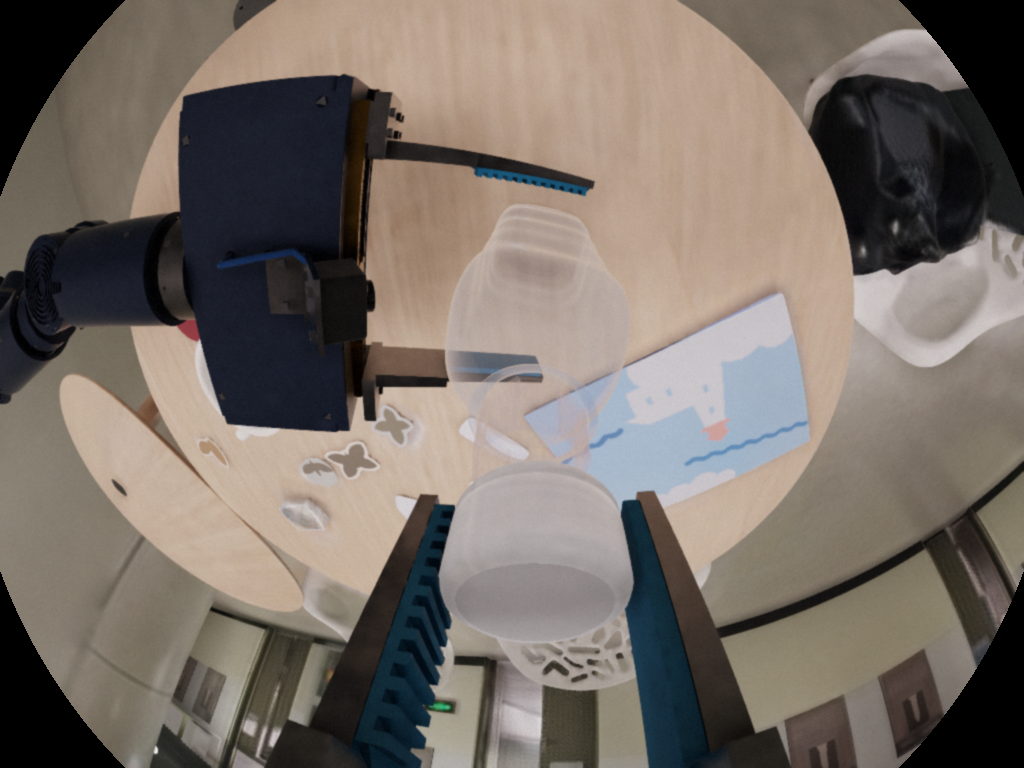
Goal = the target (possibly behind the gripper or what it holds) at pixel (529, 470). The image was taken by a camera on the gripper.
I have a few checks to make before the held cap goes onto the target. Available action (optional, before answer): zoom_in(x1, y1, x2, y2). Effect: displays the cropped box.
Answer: zoom_in(410, 370, 720, 680)
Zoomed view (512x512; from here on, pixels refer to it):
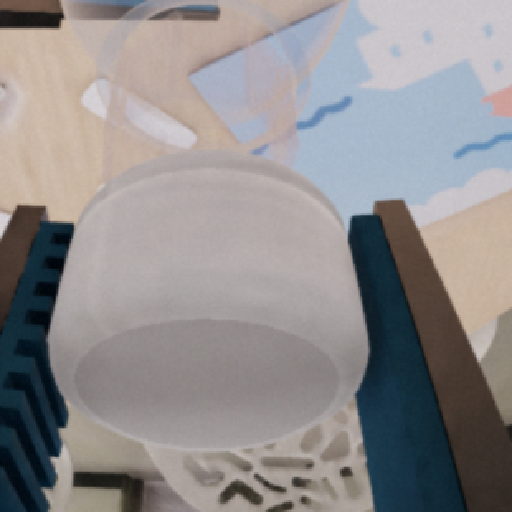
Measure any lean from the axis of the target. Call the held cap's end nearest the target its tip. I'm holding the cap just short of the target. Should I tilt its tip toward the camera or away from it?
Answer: Toward the camera.
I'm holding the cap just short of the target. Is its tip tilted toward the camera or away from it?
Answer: Away from the camera.
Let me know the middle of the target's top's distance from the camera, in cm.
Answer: 8.4 cm
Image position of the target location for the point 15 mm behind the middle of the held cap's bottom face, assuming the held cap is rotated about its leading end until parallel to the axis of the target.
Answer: [206, 351]
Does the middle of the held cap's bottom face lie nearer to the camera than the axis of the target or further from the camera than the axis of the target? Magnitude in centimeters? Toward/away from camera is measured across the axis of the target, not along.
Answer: 0.16 cm further
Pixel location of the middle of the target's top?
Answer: [197, 165]
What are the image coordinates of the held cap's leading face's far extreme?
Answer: [205, 319]
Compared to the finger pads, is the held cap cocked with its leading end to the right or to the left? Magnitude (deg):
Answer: 0°
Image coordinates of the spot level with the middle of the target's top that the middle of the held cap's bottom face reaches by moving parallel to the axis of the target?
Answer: [212, 174]
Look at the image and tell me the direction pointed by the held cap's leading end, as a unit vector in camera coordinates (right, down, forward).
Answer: [0.06, -0.43, 0.90]
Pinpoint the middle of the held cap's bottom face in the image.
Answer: [210, 243]
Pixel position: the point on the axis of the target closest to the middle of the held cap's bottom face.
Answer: [194, 235]
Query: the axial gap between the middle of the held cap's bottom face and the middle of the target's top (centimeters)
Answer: 1.17
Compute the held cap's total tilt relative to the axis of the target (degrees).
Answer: 8
